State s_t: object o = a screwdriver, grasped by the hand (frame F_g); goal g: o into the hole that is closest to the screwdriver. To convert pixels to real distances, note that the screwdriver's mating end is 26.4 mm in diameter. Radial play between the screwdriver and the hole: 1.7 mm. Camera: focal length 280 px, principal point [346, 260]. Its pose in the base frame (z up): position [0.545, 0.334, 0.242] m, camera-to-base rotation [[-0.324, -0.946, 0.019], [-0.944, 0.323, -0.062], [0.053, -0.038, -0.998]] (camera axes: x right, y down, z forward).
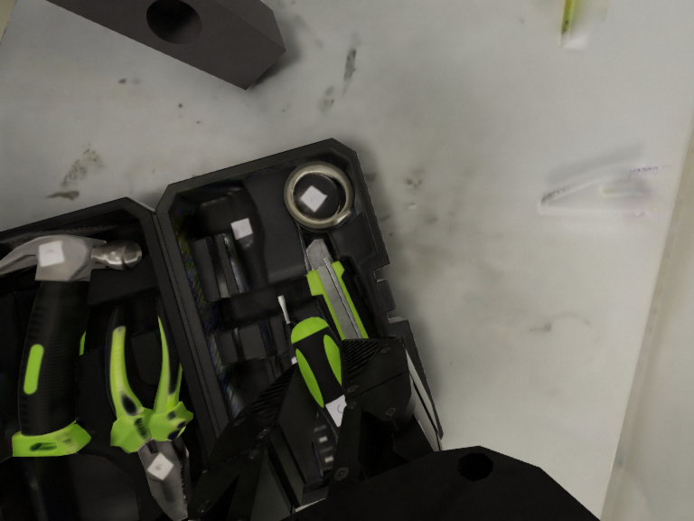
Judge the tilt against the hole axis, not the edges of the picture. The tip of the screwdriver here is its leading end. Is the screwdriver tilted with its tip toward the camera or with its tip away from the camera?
It's tilted 10° with its tip away from the camera.
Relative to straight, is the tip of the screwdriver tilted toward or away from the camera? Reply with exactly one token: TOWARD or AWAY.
AWAY
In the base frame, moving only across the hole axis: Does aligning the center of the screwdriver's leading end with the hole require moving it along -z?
No
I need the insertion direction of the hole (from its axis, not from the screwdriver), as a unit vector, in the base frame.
[1.00, 0.00, 0.00]
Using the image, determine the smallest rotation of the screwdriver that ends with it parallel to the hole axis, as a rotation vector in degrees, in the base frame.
[0, -9, -6]
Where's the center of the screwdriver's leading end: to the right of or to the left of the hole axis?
Right
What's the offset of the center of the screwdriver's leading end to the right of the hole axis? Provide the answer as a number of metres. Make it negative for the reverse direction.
0.016
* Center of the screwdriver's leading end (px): [304, 319]
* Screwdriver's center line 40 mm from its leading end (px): [332, 384]
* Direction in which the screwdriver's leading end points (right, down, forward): [-0.43, -0.89, 0.17]
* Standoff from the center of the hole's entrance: 0.195 m
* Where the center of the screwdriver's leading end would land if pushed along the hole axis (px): [202, 17]
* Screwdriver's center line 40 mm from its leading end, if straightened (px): [325, 383]
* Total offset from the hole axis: 0.016 m
